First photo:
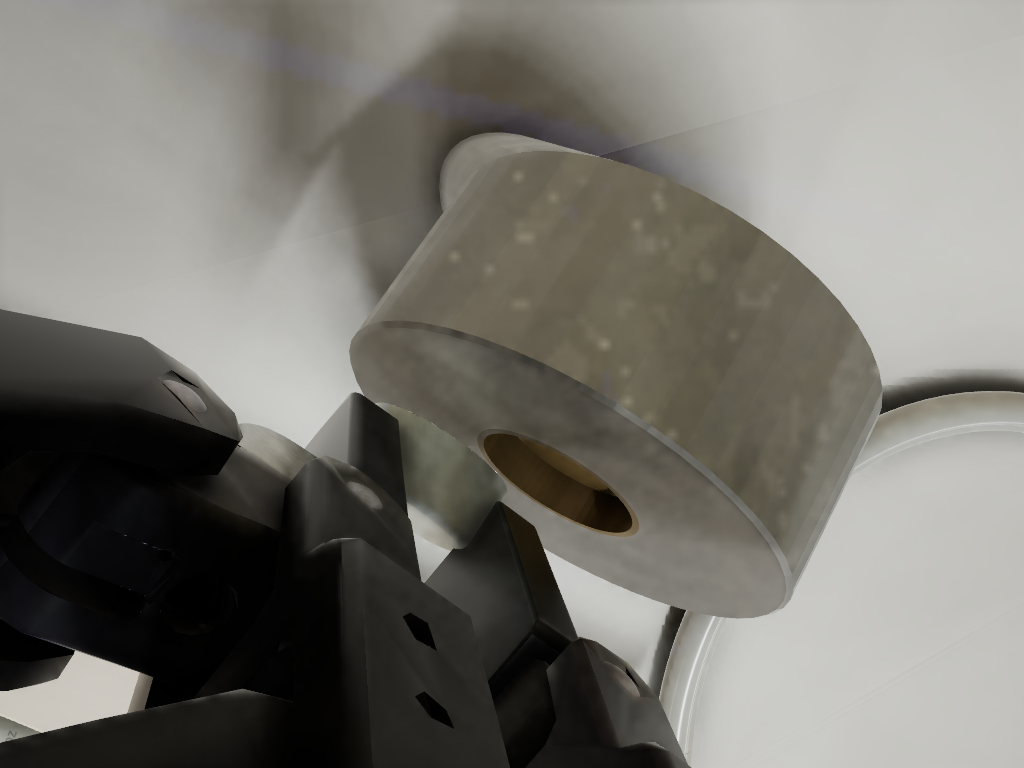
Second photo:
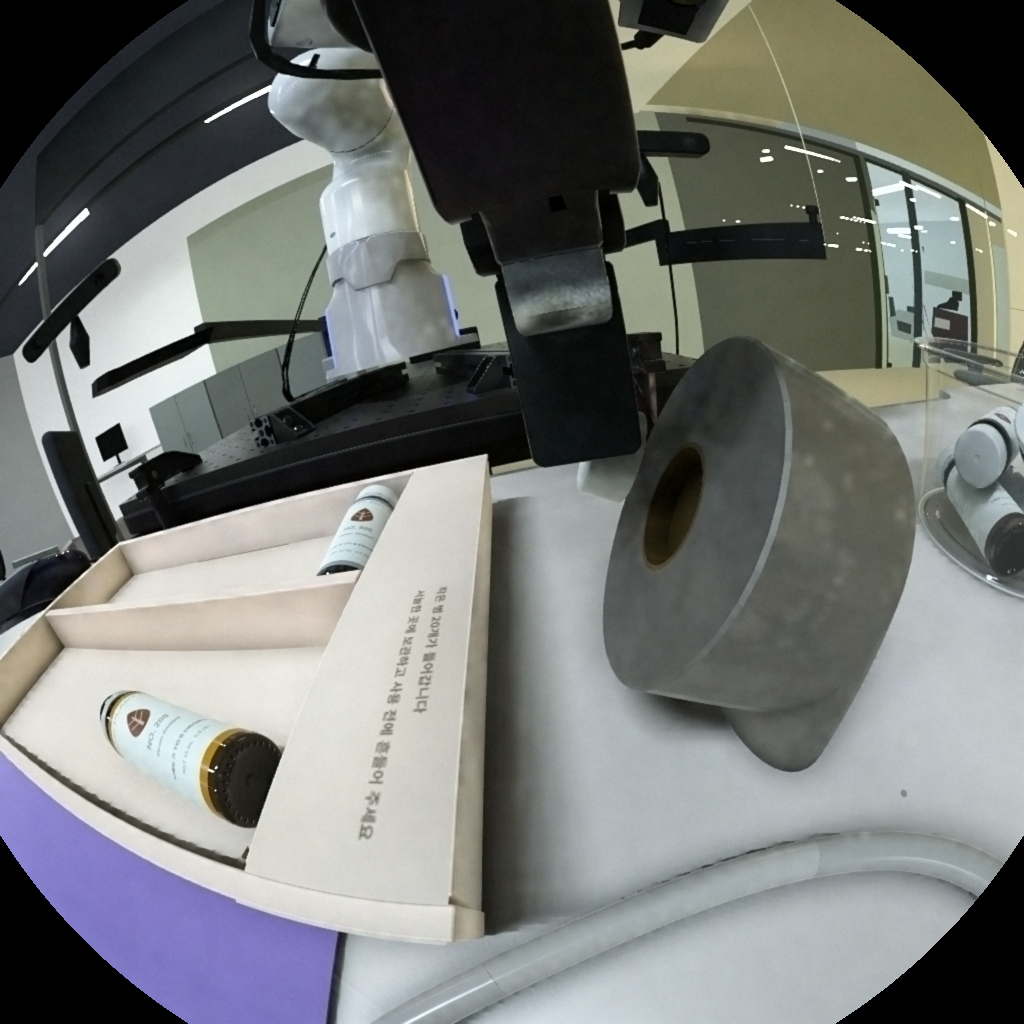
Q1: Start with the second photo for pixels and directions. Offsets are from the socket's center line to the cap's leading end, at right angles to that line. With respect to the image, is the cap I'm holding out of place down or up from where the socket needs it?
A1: up

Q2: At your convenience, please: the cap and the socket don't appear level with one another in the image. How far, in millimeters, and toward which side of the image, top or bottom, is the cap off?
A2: Toward the top, 6.6 mm

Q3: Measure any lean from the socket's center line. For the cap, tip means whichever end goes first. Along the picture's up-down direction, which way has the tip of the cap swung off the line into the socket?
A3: Upward

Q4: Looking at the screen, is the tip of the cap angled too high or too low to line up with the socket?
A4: Too high

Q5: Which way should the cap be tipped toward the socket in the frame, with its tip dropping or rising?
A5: dropping

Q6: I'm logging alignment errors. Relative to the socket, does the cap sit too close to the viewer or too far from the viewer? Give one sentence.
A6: It sits too far from the viewer.
